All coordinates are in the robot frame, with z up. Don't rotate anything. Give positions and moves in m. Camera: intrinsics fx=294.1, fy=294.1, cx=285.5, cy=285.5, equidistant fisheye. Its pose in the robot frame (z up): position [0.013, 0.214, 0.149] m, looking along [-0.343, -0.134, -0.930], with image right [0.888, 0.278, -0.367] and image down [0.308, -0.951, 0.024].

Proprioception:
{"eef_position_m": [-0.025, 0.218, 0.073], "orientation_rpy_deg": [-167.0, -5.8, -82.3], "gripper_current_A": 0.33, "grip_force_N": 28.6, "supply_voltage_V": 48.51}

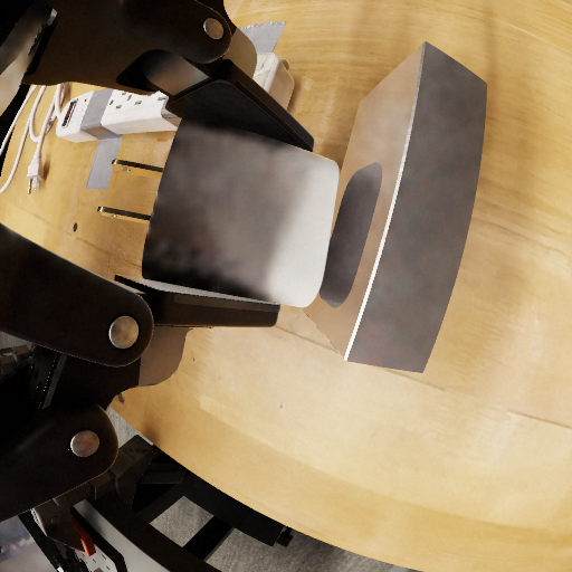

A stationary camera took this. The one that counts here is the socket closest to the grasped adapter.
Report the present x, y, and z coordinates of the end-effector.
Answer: [-0.025, 0.218, 0.073]
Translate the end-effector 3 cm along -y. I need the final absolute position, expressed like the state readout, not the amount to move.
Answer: [-0.025, 0.188, 0.073]
